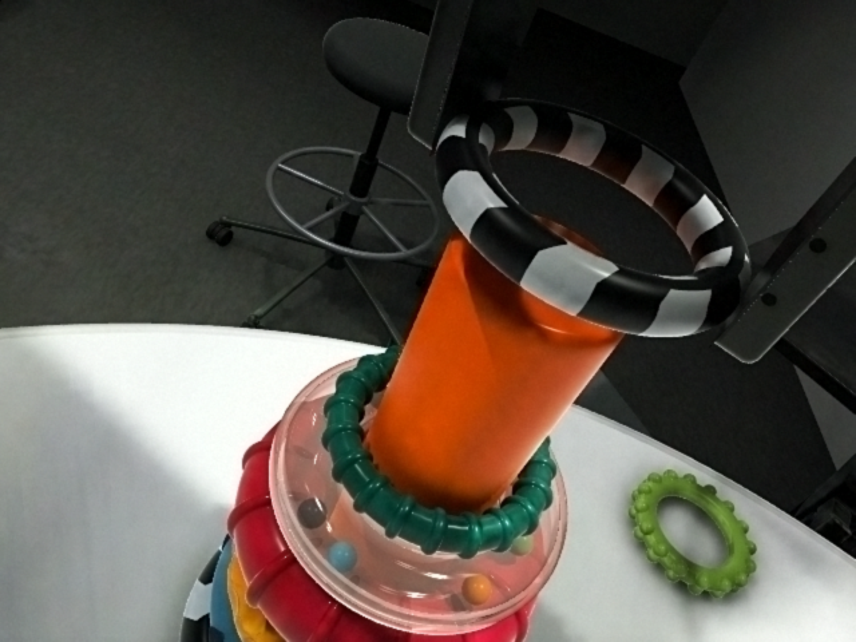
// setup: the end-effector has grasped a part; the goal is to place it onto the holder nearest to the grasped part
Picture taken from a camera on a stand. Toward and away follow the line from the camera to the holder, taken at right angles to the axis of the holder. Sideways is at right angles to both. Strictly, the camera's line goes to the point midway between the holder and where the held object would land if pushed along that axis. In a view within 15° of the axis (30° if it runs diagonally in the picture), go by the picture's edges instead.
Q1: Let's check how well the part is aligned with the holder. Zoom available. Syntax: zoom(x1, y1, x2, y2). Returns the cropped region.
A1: zoom(330, 0, 800, 470)
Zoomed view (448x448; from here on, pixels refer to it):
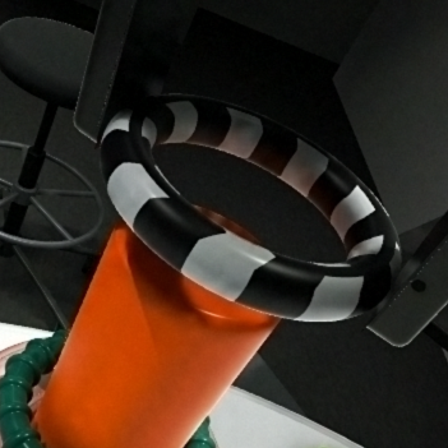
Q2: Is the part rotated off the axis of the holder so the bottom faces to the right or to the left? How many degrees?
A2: 0°
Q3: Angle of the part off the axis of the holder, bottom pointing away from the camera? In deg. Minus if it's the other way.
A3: 0
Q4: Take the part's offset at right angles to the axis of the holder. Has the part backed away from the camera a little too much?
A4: No
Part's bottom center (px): (239, 218)
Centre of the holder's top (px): (208, 252)
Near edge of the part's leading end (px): (197, 291)
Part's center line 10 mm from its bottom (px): (264, 176)
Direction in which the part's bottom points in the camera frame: [-0.33, 0.69, 0.64]
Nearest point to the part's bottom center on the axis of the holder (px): (236, 203)
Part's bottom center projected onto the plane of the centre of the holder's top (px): (210, 268)
